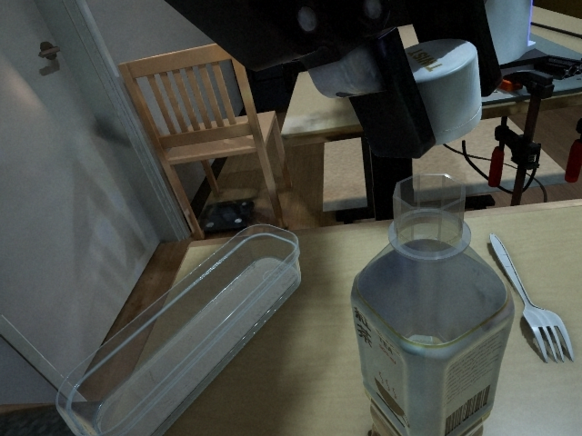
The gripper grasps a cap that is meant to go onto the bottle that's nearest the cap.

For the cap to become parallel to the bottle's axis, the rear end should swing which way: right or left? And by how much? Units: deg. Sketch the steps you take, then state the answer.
Leading end at (430, 119)
20 mm back along its center line: (425, 64)
If it were straight, that would be at (432, 59)
The difference has a component of 7.1 px left
At about 3.43 px/mm, that's 7.1 / 3.43 = 2.1 mm
Its rear end leans asin(2.1 / 20) = 6° that way, so its leading end points right
Answer: Right, 6°
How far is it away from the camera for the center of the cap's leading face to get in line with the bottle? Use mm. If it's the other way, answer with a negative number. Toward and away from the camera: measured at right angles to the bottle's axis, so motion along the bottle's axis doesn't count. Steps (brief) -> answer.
Leading end at (430, 119), bottle at (428, 190)
Gap along the axis ≈ 24.9 mm
Pushed straight on, it lands at (429, 181)
Its miss has a component of 8.6 px away from the camera
Scale that way ≈ 1.41 px/mm
Offset = 8.6 / 1.41 = 6.1 mm
Answer: -6.1
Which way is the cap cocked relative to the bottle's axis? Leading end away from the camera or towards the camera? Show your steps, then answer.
If it were straight, the cap would be seen about 67° from end-on
It's seen about 59° from end-on
Its rear end leans 67 - 59 = 8° towards the camera, so its leading end points away from the camera
Answer: Away
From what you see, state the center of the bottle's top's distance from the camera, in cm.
14.7 cm
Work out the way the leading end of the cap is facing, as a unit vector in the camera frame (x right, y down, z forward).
[0.33, 0.71, 0.63]
